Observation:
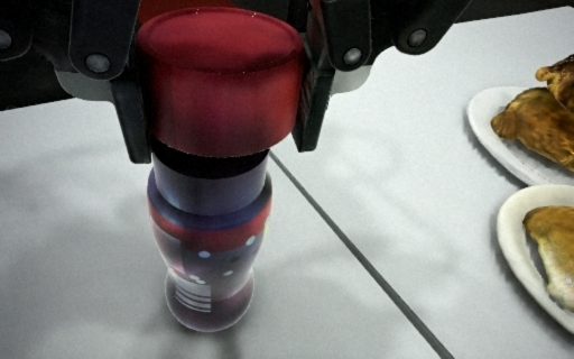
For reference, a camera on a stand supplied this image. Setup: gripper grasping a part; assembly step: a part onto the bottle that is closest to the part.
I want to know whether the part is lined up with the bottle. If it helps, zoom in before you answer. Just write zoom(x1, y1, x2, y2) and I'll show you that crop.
zoom(110, 0, 380, 270)
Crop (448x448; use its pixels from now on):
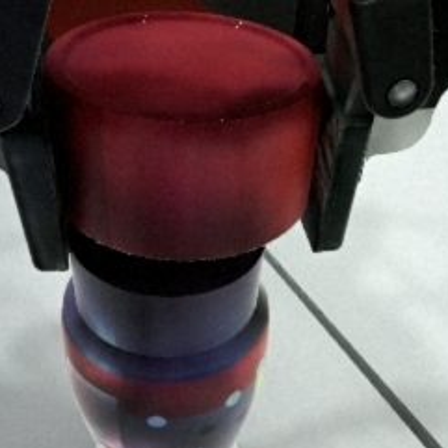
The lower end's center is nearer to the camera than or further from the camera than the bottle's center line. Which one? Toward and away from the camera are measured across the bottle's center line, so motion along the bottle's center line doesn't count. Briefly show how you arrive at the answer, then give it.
Lower end at [187, 185], bottle at [170, 227]
Gap along the axis ≈ 8.5 mm
Pushed straight on, it lands at [186, 217]
Its miss has a component of 11.2 px further from the camera
Scale that way ≈ 2.9 px/mm
Offset = 11.2 / 2.9 = 3.9 mm
=> Further
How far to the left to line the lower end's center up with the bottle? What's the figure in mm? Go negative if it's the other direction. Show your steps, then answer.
Lower end at [187, 185], bottle at [170, 227]
Gap along the axis ≈ 8.5 mm
Pushed straight on, it lands at [186, 217]
Its miss has a component of 16.4 px to the right
Scale that way ≈ 4.68 px/mm
Offset = 16.4 / 4.68 = 3.5 mm
=> 3.5
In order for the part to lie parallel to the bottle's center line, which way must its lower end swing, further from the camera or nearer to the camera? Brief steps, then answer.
Lower end at [187, 185]
20 mm back along its center line: [188, 95]
If it were straight, that would be at [190, 98]
The difference has a component of 3.1 px further from the camera
At about 2.6 px/mm, that's 3.1 / 2.6 = 1.2 mm
Its top leans asin(1.2 / 20) = 3° that way, so its lower end points nearer to the camera
=> Further
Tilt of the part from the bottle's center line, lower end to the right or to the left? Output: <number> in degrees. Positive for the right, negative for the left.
1
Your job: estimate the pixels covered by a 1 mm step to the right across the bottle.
4.8
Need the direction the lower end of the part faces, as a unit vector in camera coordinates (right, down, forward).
[-0.11, 0.74, 0.66]
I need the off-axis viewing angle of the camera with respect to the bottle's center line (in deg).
51 deg
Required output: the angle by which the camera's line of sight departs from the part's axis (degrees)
58 deg
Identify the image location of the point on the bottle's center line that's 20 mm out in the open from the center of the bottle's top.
[171, 147]
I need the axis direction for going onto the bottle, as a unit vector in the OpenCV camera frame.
[-0.14, 0.70, 0.70]
